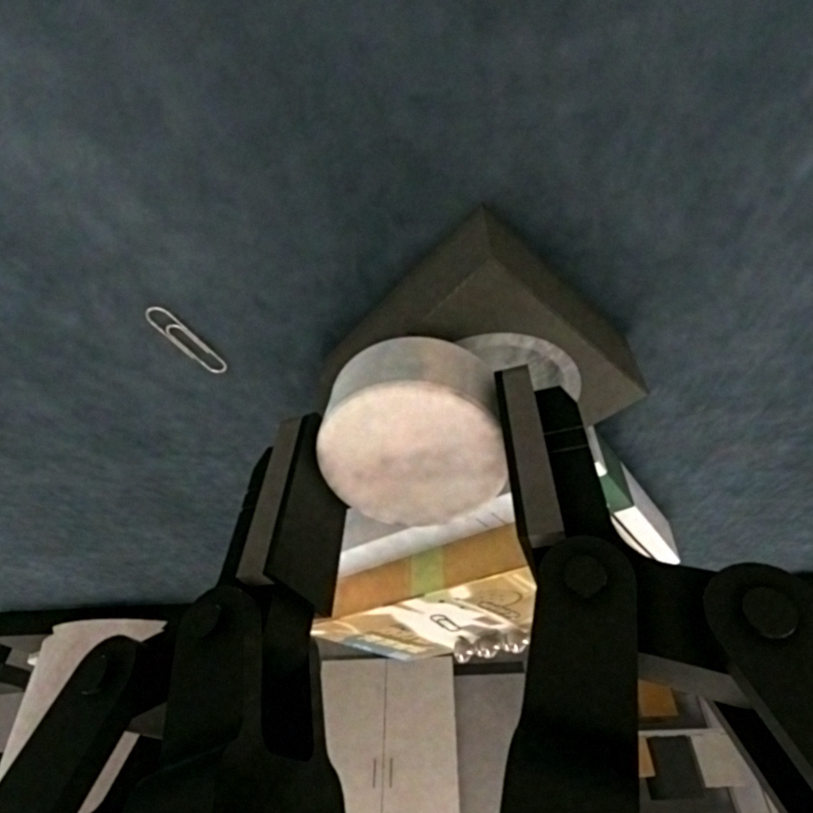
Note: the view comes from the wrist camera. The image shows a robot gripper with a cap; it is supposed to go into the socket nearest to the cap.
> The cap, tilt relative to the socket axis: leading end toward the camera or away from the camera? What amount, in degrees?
Away, 14 deg

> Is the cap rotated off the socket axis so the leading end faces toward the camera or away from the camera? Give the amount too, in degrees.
Away, 14 deg

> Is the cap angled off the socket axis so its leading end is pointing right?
Yes

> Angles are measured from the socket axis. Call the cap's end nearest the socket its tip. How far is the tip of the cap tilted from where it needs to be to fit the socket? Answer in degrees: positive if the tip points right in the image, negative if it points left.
+3°

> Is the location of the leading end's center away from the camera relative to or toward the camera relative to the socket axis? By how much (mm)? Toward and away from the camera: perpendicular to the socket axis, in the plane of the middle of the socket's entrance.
Toward, 17.1 mm

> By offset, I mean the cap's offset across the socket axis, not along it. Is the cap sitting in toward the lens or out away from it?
in

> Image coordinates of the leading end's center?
(418, 414)

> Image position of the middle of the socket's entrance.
(491, 400)

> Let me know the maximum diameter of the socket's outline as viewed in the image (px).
151 px

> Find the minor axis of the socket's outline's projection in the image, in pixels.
97 px

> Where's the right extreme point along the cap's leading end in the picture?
(507, 410)

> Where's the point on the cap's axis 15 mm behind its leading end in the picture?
(413, 458)

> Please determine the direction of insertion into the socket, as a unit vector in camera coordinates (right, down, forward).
[-0.02, -0.76, 0.65]

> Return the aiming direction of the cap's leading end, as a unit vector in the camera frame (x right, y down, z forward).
[0.05, -0.60, 0.80]

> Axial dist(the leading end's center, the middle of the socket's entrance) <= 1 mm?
No

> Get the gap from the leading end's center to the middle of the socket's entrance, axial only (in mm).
17.1 mm

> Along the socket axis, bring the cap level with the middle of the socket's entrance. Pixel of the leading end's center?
(418, 362)

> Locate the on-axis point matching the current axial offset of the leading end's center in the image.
(498, 450)
